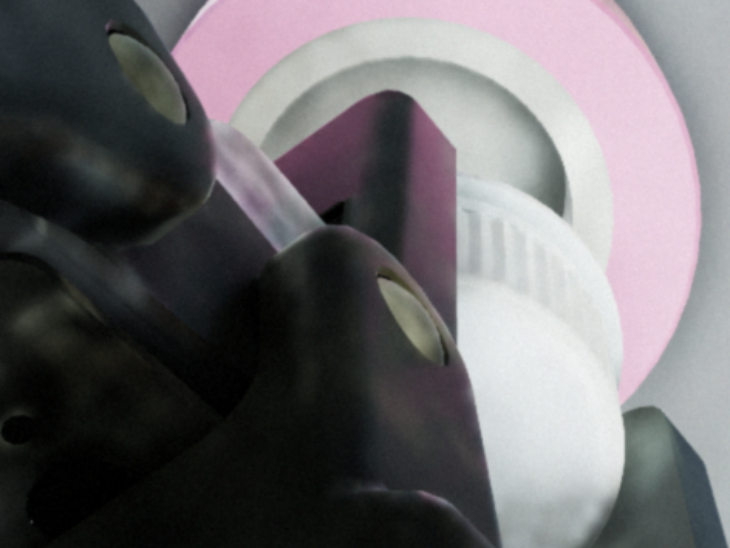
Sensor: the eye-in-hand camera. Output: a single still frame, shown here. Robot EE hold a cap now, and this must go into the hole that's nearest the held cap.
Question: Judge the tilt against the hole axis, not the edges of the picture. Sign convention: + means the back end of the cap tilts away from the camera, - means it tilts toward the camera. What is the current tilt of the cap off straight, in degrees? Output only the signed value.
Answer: +7
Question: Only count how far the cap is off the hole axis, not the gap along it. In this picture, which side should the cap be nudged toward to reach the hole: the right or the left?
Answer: It should be nudged toward the left.
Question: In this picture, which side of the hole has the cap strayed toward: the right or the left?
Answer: It has strayed toward the right.
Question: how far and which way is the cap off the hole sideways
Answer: 2 mm right
